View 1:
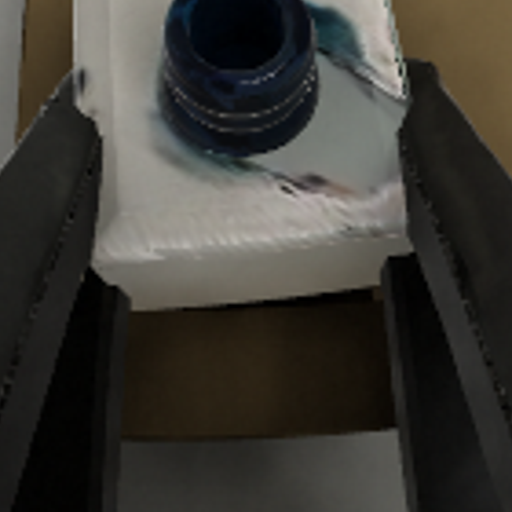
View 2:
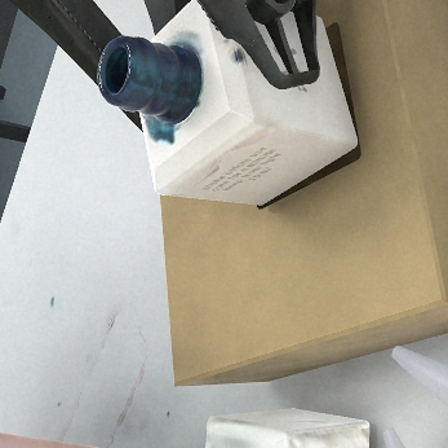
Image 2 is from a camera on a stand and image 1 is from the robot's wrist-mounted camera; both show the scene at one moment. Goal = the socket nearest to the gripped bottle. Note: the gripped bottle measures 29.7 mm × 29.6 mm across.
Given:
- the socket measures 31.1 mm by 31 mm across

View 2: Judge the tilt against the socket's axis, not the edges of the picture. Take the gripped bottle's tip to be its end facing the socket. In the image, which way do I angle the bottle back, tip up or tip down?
Tip down
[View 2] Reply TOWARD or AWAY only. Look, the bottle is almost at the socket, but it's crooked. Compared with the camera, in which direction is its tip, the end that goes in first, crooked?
AWAY
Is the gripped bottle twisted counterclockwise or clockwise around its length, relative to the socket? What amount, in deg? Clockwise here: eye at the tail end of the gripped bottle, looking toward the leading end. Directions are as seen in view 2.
Counterclockwise, 4 degrees
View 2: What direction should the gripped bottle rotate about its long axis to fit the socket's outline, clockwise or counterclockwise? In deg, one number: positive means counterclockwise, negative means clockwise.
-4
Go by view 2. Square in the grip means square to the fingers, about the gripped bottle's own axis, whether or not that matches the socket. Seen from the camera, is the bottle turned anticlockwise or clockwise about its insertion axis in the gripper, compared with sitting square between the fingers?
Anticlockwise
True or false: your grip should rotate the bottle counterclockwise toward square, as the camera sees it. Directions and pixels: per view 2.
False
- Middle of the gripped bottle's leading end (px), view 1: (247, 177)
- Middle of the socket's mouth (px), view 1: (251, 178)
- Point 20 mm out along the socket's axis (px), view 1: (252, 135)
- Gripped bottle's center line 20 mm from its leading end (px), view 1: (243, 118)
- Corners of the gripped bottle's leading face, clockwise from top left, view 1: (109, 72), (356, 48), (401, 282), (124, 312)
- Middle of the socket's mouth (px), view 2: (296, 118)
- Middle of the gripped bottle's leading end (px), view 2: (292, 114)
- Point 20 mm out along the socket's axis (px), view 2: (220, 93)
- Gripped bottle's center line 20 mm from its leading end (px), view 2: (216, 95)
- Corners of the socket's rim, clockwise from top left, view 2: (242, 87), (338, 19), (362, 157), (257, 211)
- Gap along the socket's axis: 1.6 mm
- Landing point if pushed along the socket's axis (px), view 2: (297, 116)
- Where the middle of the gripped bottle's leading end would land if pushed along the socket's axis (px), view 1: (247, 180)
